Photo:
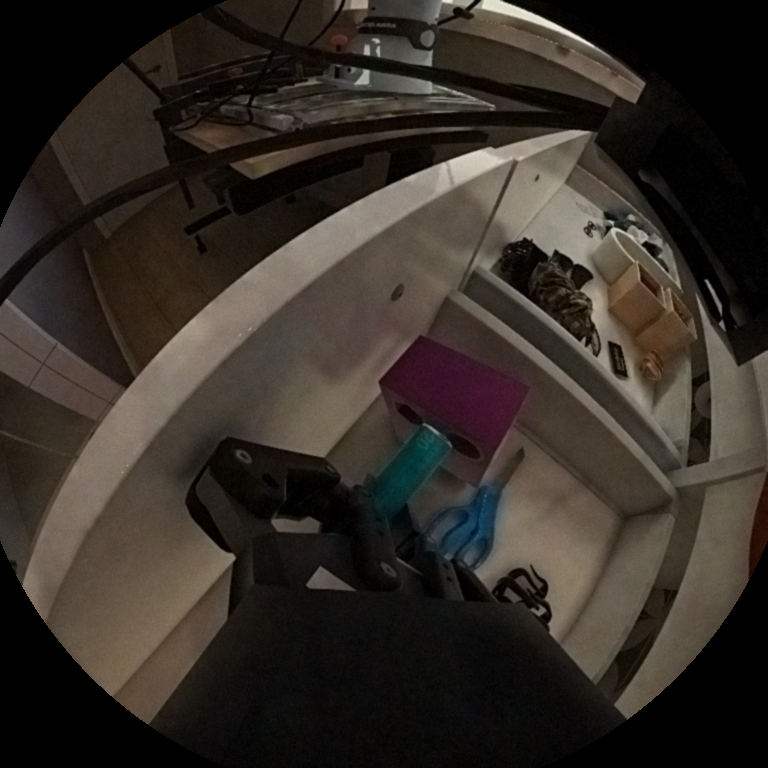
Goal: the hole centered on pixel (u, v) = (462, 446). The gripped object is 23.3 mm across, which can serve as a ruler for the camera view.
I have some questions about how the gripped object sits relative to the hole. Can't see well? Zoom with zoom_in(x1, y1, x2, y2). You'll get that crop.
zoom_in(340, 370, 540, 570)
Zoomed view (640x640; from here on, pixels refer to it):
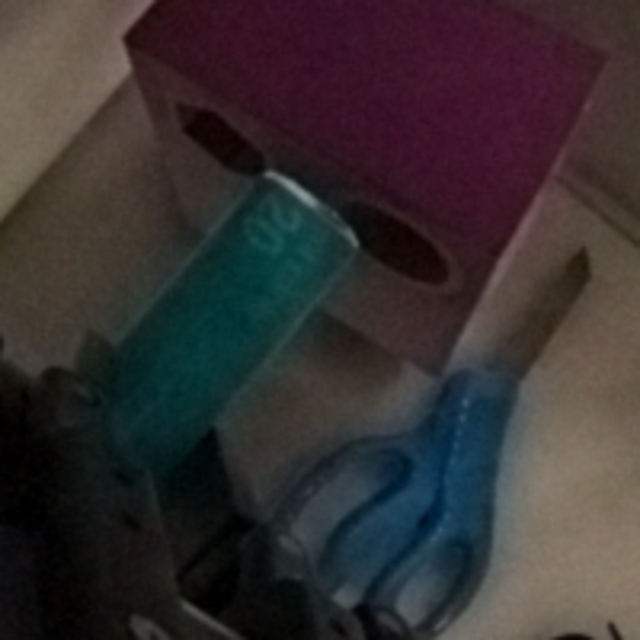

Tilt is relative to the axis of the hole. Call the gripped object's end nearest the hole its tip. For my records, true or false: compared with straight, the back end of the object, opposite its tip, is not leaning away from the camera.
False

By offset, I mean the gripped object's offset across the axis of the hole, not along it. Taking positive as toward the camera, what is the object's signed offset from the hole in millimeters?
+2.9 mm

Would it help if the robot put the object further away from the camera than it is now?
Yes

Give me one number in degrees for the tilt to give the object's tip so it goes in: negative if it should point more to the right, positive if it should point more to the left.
+3.3°

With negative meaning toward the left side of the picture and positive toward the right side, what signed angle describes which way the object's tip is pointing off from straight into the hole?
+3.3°

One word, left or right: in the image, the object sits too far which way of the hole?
left

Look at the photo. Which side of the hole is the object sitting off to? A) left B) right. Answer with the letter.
A
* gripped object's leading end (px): [314, 204]
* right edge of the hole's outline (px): [446, 281]
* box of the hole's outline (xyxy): [336, 201, 449, 284]
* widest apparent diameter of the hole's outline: 132 px
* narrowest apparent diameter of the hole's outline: 47 px
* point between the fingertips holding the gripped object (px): [127, 423]
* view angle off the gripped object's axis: 84.1°
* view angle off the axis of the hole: 69.9°
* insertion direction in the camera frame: [0.62, -0.70, 0.35]
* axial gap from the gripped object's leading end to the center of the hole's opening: 3.3 mm
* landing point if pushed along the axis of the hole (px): [324, 190]
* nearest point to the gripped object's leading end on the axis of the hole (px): [382, 258]
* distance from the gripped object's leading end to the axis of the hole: 16.4 mm
